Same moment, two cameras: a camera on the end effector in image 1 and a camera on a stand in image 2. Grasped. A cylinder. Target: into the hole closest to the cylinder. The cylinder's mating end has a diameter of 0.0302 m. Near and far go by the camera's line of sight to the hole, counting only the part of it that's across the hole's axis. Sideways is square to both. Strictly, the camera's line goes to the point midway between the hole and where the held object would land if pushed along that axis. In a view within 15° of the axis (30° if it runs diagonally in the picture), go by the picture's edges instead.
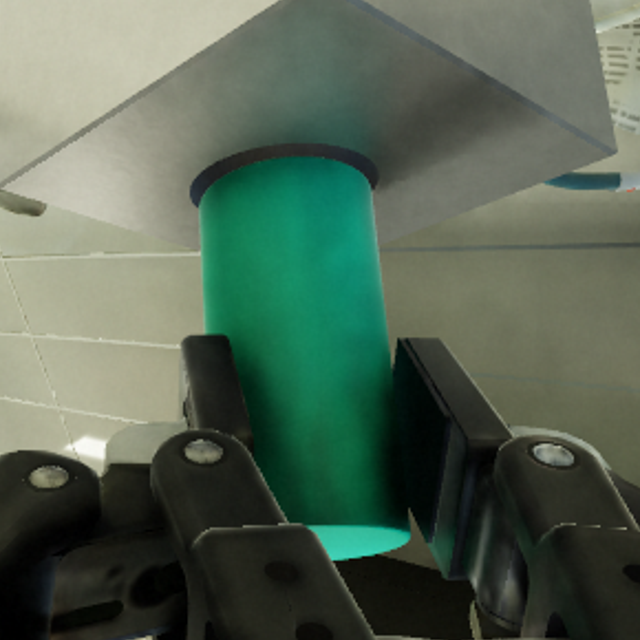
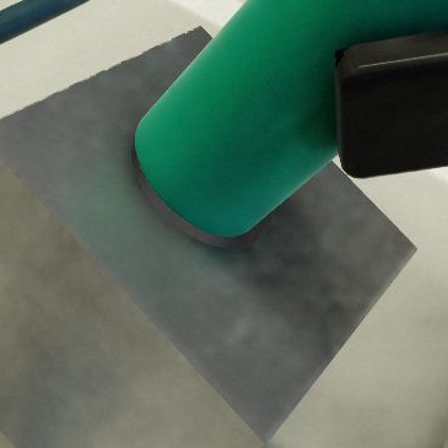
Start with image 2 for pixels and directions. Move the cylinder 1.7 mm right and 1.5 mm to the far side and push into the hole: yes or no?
No. Swing the cylinder's back end 4 deg left and 2 deg to the near side, pivoting on its leading end. Then make that move, and push it straight in.
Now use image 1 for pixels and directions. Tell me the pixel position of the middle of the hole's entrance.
(283, 187)
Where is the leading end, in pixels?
(283, 199)
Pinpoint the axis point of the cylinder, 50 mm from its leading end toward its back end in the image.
(308, 475)
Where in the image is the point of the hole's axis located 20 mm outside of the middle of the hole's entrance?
(291, 295)
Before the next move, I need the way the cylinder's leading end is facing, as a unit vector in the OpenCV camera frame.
[-0.02, -0.93, 0.37]
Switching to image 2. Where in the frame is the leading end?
(197, 172)
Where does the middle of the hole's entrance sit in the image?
(203, 179)
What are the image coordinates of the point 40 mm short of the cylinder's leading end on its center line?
(341, 31)
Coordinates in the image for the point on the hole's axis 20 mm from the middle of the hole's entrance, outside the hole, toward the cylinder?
(262, 112)
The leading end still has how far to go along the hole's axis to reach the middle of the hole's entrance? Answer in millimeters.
1.3 mm
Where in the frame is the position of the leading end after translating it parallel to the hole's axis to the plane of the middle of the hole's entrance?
(194, 176)
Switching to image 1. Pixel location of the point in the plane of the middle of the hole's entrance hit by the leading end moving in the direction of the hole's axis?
(283, 193)
